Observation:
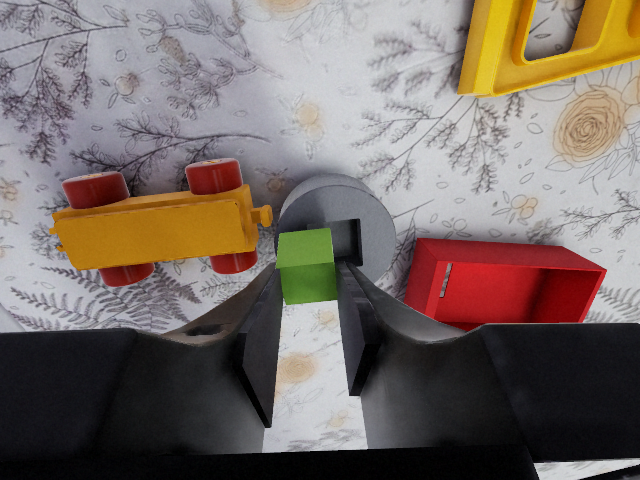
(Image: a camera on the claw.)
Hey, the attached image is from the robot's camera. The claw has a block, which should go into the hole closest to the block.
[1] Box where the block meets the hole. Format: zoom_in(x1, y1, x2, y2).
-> zoom_in(200, 170, 400, 370)
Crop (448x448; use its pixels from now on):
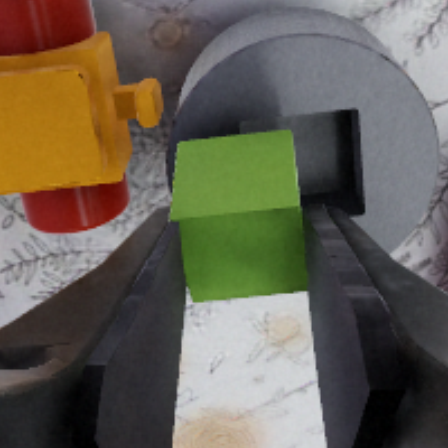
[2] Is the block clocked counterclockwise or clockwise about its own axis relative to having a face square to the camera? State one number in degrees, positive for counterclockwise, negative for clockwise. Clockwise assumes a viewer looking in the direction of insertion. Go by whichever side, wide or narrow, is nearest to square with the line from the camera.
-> +7.4
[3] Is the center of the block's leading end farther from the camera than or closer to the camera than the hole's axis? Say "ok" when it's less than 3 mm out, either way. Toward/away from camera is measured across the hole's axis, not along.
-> ok
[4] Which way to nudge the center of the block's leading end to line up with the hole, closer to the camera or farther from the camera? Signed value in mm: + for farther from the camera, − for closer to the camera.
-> +1.6
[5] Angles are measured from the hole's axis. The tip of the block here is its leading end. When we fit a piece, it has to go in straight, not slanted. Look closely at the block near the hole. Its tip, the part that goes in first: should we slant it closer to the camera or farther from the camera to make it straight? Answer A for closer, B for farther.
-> B
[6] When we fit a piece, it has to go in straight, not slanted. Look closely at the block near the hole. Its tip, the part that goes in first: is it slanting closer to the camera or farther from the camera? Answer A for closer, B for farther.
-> A
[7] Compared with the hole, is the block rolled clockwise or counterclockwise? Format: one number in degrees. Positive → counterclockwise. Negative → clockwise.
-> +0.7
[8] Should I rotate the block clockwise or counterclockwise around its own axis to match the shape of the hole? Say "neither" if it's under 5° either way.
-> neither
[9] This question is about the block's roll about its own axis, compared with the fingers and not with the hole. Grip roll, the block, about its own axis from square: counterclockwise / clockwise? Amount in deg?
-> counterclockwise, 7.0°
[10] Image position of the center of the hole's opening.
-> (303, 169)
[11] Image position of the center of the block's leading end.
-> (241, 177)
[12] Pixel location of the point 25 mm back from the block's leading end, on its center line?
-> (242, 258)
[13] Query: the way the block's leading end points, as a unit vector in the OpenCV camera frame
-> [-0.04, -0.62, 0.78]
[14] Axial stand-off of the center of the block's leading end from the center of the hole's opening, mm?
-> 4.4 mm
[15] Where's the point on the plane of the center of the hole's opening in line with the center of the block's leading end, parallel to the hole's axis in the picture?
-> (241, 169)
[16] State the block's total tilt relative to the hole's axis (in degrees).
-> 15.9°
